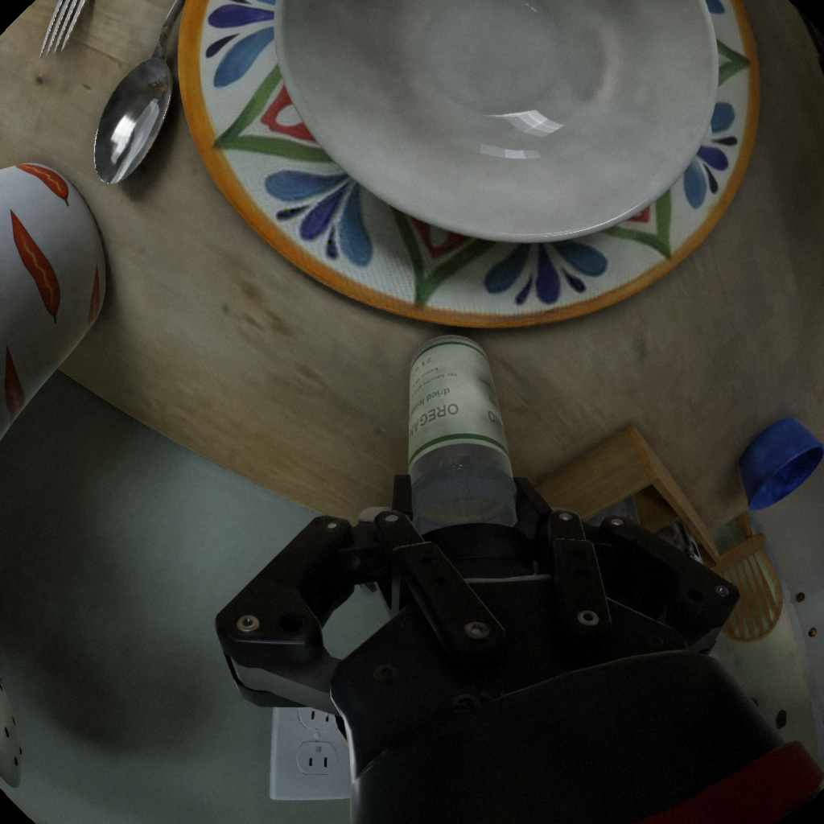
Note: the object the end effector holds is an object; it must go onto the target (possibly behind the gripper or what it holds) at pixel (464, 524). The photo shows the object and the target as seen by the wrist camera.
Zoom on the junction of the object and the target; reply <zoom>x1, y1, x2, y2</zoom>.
<zoom>360, 440, 580, 660</zoom>
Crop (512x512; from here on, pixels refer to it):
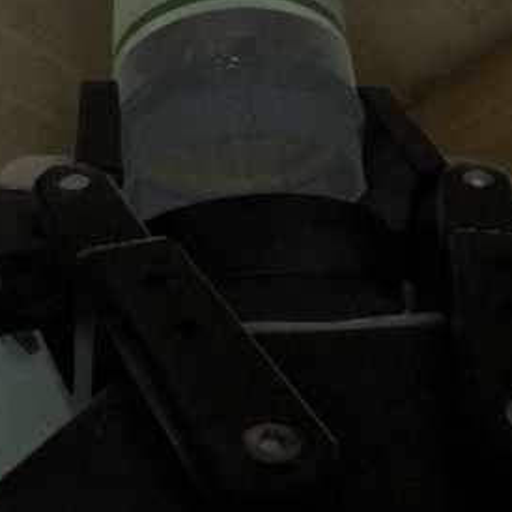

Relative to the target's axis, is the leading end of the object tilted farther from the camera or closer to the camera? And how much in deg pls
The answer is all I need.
0 deg

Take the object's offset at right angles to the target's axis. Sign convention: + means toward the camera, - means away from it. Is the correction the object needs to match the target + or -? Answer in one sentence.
The correction is +.

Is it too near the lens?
No

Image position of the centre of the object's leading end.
(250, 263)

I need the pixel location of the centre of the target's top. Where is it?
(243, 197)

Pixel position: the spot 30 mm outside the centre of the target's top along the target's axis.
(257, 357)

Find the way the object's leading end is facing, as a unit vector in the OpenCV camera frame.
[-0.01, -0.69, 0.72]

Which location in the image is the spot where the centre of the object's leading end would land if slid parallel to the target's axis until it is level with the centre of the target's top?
(245, 204)

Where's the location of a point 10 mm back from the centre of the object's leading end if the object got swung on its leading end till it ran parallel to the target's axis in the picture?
(254, 316)

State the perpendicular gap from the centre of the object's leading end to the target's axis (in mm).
3.0 mm
